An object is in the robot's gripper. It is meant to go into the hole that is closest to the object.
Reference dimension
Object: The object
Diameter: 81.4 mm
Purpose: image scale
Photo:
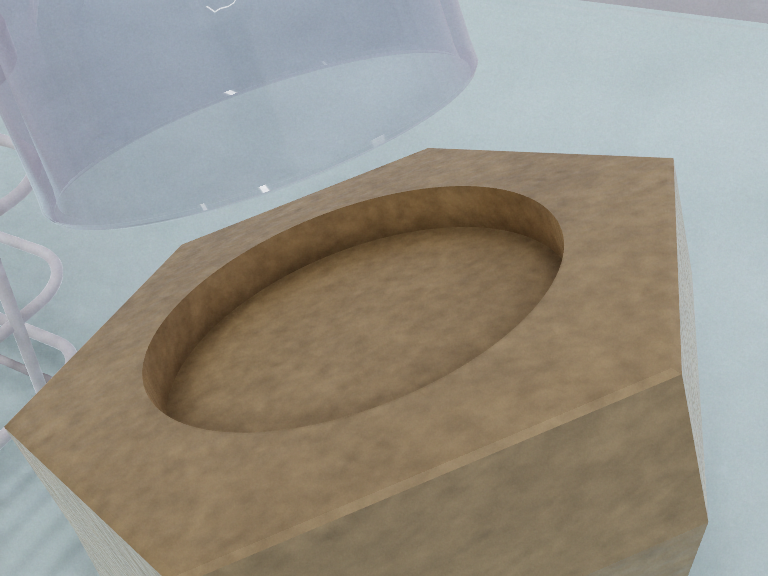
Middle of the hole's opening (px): (346, 286)
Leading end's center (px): (263, 130)
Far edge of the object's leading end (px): (250, 92)
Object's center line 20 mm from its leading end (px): (221, 21)
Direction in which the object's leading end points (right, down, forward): [0.29, 0.85, 0.43]
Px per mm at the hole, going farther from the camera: 2.2
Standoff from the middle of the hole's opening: 33.8 mm
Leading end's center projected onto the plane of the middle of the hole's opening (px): (325, 285)
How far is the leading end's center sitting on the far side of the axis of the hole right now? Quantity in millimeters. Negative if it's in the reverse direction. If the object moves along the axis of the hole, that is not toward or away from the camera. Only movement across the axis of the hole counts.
4.1
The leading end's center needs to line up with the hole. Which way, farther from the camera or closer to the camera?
Closer
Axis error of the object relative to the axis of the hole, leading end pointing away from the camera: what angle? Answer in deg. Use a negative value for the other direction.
-1
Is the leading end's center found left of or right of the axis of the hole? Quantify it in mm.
Left, 3.8 mm
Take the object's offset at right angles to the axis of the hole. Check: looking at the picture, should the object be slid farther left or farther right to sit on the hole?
Farther right
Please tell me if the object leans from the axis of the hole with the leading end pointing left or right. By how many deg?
Left, 1°
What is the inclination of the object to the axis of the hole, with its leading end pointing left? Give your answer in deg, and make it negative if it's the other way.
1
